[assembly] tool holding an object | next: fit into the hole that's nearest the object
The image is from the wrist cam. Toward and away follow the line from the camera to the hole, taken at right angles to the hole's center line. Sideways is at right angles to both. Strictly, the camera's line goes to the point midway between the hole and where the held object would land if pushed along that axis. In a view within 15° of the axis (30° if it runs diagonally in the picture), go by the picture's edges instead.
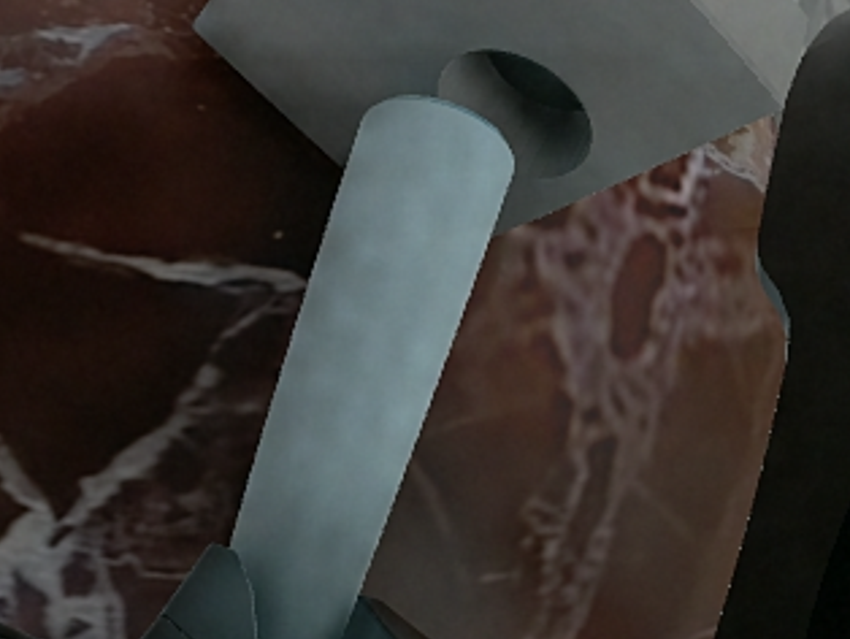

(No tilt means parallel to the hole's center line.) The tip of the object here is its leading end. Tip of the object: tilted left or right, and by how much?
Left by 12.5°

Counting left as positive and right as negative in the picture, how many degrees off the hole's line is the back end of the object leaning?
-12.5°

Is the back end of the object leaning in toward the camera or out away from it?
away

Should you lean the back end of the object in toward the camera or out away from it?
toward

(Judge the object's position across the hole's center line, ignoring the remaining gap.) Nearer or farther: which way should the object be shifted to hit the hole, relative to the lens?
Nearer

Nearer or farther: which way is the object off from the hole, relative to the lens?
Farther

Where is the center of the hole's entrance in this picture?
(512,117)

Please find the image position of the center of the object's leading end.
(441,133)

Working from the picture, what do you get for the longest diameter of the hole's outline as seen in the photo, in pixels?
167 px

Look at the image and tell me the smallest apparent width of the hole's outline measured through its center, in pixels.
111 px

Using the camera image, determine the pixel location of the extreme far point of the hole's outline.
(483,160)

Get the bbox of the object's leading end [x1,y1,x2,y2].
[373, 88, 512, 173]

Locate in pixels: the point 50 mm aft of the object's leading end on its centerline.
(349,403)

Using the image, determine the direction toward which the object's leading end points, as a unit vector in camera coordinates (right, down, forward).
[0.26, -0.80, 0.54]

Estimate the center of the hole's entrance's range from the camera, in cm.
14.3 cm

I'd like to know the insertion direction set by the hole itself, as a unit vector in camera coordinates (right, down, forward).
[0.41, -0.64, 0.64]

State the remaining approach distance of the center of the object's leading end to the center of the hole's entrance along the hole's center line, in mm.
4.3 mm

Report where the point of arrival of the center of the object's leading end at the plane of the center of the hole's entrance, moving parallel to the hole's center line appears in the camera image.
(452,117)

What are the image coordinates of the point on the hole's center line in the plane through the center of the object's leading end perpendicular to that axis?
(502,134)

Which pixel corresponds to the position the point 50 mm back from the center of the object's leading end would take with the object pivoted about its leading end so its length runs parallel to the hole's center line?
(289,361)
